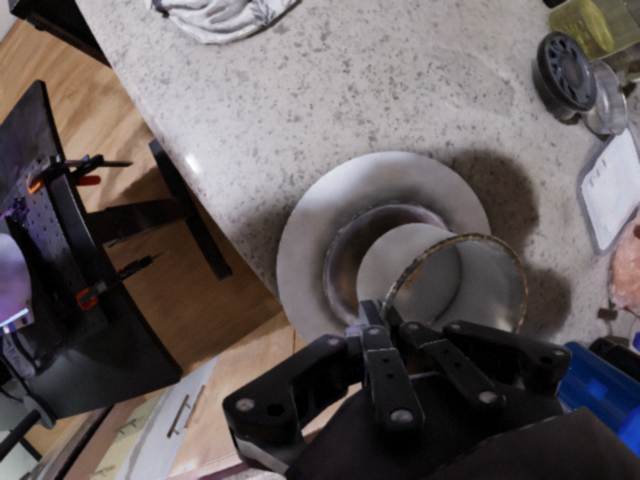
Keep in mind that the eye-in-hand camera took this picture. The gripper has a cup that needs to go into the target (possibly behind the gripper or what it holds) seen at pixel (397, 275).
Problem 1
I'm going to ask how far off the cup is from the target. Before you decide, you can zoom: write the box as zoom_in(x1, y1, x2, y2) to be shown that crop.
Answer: zoom_in(280, 150, 560, 430)
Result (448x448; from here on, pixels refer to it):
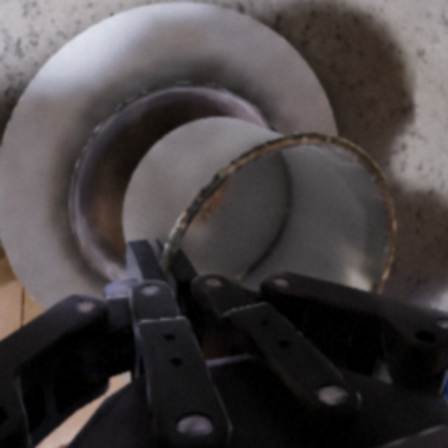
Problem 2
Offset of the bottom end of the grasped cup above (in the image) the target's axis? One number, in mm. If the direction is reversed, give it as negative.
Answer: 5.6
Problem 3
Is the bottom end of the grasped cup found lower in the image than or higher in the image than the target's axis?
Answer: higher
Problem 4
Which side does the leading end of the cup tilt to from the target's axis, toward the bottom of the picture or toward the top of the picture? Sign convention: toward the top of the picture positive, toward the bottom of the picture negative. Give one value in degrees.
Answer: 0
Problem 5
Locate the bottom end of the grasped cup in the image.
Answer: [211, 208]
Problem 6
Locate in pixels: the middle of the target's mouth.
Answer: [187, 200]
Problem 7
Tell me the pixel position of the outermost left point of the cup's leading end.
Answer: [122, 212]
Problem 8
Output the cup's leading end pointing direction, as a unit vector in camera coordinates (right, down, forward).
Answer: [-0.07, -0.18, 0.98]
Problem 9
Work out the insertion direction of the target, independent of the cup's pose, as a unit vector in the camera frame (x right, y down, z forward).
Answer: [-0.06, -0.18, 0.98]
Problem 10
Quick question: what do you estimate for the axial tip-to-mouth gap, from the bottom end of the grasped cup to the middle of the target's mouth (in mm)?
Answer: 32.0
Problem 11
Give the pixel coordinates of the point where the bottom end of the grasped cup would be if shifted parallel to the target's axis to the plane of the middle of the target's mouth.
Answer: [191, 191]
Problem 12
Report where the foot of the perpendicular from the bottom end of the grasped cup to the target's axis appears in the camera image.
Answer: [207, 219]
